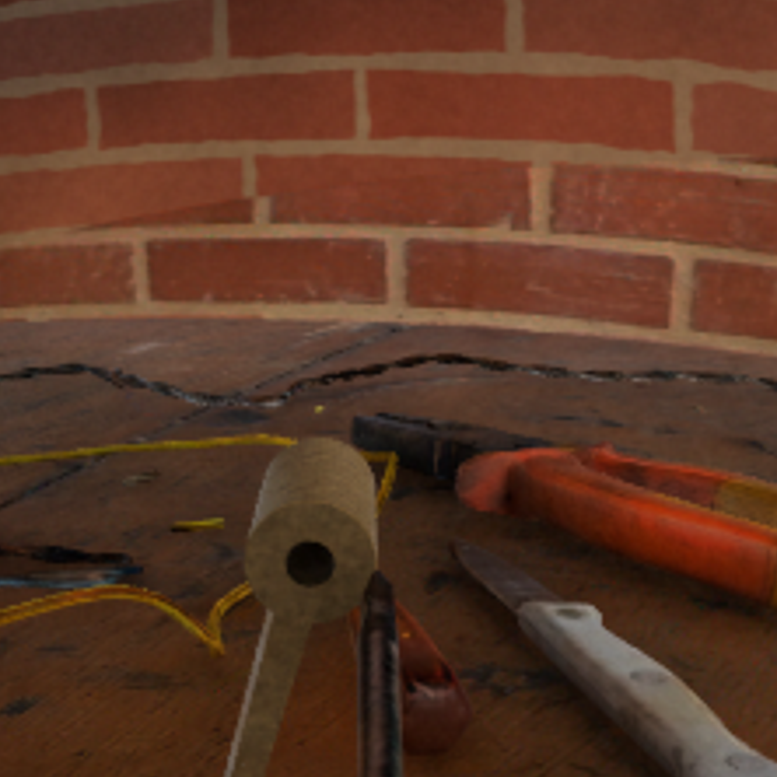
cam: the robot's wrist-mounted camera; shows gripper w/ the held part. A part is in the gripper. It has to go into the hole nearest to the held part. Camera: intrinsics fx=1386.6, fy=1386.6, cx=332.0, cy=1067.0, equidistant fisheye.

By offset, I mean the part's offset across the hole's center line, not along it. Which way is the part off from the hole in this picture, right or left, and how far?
Right, 9 mm
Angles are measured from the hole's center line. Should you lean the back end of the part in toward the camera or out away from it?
toward
